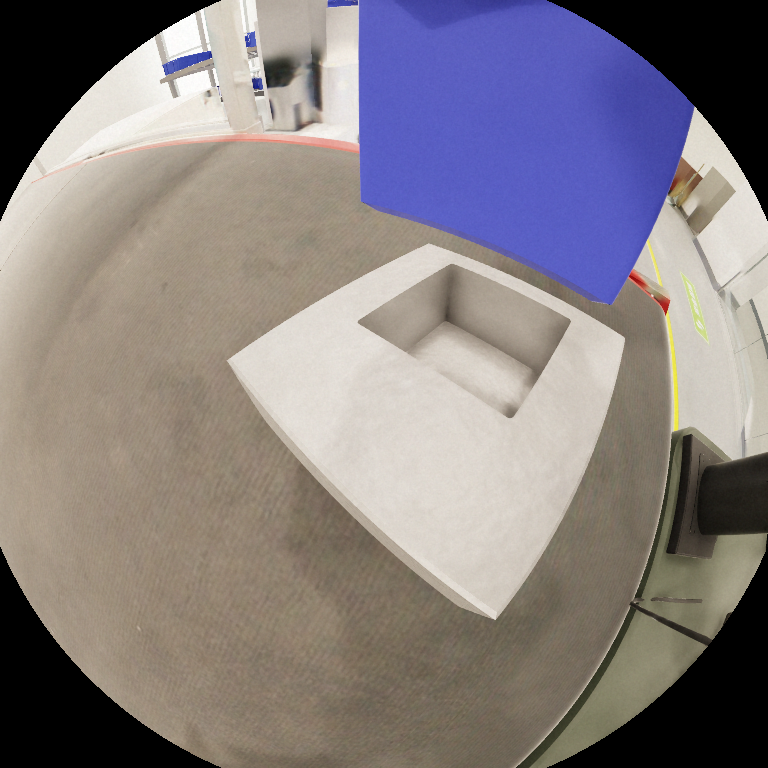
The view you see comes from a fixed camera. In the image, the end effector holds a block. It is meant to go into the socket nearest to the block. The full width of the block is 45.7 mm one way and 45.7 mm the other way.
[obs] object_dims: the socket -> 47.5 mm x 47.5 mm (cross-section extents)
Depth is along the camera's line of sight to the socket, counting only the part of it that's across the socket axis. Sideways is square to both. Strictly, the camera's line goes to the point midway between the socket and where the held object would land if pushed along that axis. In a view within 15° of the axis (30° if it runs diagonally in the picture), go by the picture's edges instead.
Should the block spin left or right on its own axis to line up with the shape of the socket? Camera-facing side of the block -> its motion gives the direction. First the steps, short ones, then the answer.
Across its leading end, its midline runs from (424, 188) to (607, 263)
Matched to the socket, that would run from (429, 187) to (606, 267)
So it's rolled about 6° right
Answer: Left

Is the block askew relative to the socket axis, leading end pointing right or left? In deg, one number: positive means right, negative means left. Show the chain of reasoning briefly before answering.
Leading end at (512, 216)
20 mm back along its center line: (532, 130)
If it were straight, that would be at (523, 128)
The difference has a component of 8.4 px right
At about 5.24 px/mm, that's 8.4 / 5.24 = 1.6 mm
Its back end leans asin(1.6 / 20) = 5° that way, so its leading end points left
Answer: -5

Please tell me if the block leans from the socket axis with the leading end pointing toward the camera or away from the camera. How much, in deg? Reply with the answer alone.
Away, 2°

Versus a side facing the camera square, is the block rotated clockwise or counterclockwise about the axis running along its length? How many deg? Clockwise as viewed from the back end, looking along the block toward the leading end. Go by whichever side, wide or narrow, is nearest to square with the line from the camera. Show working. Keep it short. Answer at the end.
Across its leading end, its midline runs from (424, 188) to (607, 263)
Square to the camera, that would run from (415, 192) to (605, 255)
So it's rolled about 13° clockwise
Answer: Clockwise, 13°

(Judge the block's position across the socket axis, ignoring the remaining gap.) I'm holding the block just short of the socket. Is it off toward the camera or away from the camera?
It's off toward the camera.

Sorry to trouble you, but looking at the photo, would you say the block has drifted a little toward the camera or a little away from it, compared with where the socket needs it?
toward

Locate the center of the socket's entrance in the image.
(475, 318)

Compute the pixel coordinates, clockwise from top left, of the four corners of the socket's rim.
(355, 322), (451, 263), (571, 320), (511, 420)

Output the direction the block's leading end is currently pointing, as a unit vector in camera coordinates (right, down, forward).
[-0.01, 0.58, 0.82]

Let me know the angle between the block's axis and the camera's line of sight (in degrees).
73°

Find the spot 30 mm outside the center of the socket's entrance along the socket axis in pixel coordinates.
(493, 216)

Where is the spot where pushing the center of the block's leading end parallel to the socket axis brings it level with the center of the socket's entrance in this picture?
(488, 326)
